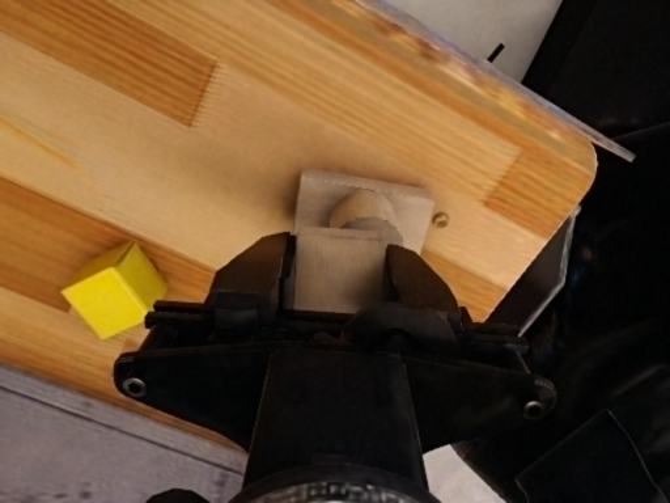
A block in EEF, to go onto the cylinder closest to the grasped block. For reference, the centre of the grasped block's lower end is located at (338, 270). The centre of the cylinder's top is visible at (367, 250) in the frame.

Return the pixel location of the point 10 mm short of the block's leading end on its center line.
(338, 277)
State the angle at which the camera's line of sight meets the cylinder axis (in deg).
26°
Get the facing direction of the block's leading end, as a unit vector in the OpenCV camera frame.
[-0.01, -0.21, 0.98]
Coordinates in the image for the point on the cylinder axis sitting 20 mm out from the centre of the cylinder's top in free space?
(370, 275)
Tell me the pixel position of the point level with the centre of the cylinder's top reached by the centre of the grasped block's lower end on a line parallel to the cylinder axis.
(337, 248)
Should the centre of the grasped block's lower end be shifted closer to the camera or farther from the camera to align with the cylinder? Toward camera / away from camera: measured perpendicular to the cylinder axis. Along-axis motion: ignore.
Farther
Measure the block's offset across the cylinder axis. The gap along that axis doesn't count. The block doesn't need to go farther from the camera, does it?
Yes, it does.
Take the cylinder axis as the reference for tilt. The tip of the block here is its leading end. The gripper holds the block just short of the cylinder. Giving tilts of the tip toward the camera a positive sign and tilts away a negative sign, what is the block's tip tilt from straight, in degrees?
-14°
